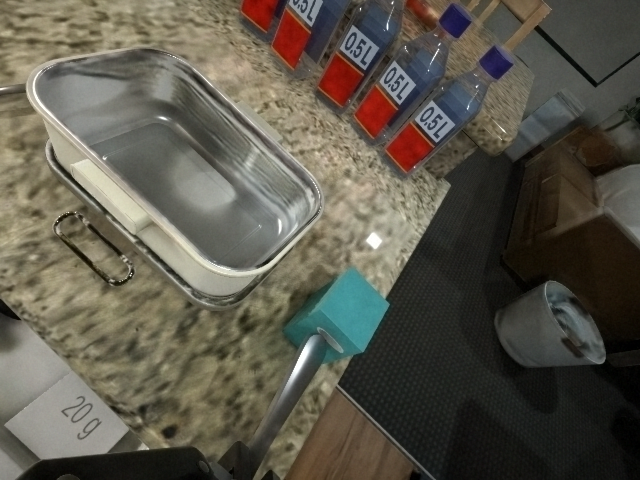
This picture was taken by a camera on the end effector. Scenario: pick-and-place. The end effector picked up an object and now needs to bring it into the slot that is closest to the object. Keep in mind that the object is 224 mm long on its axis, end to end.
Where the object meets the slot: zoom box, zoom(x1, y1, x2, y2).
zoom(240, 280, 380, 420)
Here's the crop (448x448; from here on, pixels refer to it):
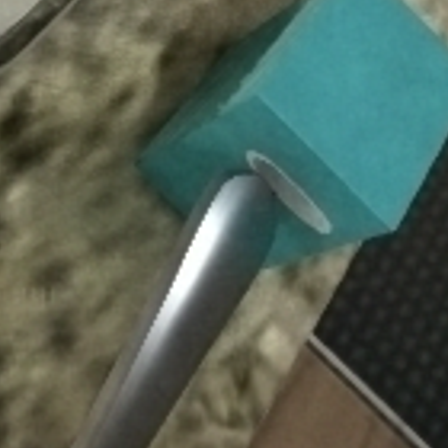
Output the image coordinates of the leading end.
(260, 178)
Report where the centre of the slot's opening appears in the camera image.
(288, 192)
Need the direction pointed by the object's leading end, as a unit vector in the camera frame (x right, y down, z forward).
[0.40, -0.41, 0.82]
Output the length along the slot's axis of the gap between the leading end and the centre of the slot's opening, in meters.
0.0012
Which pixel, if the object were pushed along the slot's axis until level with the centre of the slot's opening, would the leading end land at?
(263, 174)
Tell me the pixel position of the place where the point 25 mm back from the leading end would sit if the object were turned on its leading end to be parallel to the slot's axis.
(197, 269)
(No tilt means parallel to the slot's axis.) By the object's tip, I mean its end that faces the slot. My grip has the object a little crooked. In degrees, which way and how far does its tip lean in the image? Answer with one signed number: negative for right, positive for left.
4°
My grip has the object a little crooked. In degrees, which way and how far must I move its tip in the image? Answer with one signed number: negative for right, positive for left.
-4°
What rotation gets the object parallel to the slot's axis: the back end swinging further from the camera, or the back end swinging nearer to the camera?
Further
